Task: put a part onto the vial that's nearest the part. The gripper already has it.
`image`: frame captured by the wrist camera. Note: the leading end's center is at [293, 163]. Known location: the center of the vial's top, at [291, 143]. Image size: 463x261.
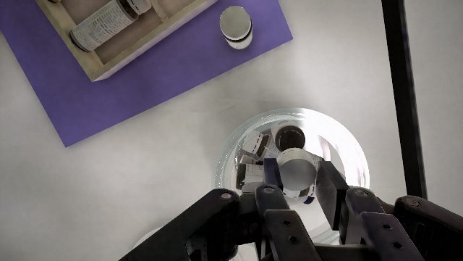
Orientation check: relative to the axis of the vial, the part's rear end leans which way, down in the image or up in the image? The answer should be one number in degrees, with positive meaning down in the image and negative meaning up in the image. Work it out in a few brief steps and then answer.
Leading end at [293, 163]
10 mm back along its center line: [296, 172]
If it were straight, that would be at [296, 168]
The difference has a component of 3.7 px down in the image
At about 1.71 px/mm, that's 3.7 / 1.71 = 2.2 mm
Its rear end leans asin(2.2 / 10) = 13° that way, so its leading end points up in the image
Answer: 13
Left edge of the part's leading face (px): [276, 162]
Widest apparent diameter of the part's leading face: 35 px
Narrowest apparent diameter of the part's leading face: 30 px
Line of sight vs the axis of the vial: 15°
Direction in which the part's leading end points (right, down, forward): [0.06, -0.40, 0.92]

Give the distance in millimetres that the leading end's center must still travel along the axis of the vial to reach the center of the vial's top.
Can't tell exactly from this far: probably 38 to 62 mm. A closer look would settle it.
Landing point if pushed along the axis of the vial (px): [284, 143]
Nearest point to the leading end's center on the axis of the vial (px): [302, 163]
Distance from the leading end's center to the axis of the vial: 5.4 mm
